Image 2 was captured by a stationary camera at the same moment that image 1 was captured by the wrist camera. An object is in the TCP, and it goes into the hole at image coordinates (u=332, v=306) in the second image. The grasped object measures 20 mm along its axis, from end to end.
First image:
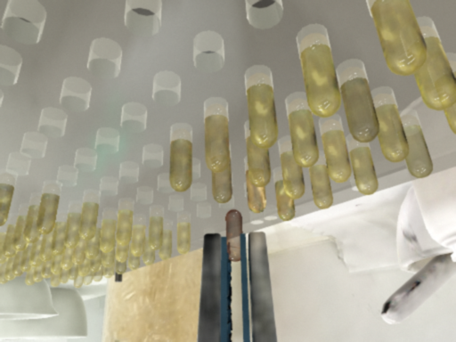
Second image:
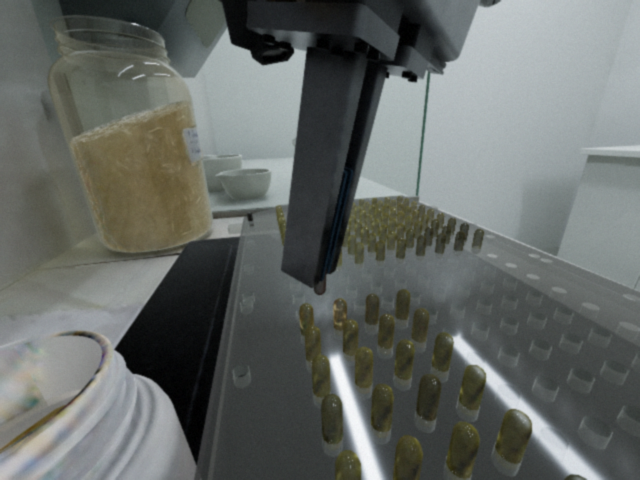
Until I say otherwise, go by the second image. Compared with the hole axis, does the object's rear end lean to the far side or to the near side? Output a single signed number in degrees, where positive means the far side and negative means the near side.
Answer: -2
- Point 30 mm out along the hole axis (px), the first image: (227, 268)
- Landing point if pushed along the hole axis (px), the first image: (232, 191)
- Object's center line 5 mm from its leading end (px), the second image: (319, 285)
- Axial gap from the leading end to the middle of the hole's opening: 7.5 mm
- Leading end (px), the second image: (319, 294)
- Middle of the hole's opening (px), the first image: (224, 186)
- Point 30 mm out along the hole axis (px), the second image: (331, 253)
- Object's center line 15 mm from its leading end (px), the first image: (235, 249)
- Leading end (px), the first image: (233, 210)
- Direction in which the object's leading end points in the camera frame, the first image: [-0.03, -0.87, 0.49]
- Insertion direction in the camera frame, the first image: [-0.04, -0.90, 0.43]
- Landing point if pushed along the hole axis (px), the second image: (320, 306)
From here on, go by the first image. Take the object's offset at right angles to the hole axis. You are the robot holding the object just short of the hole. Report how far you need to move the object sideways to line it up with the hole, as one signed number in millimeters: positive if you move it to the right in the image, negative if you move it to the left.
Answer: -2.9 mm
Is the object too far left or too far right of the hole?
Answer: right
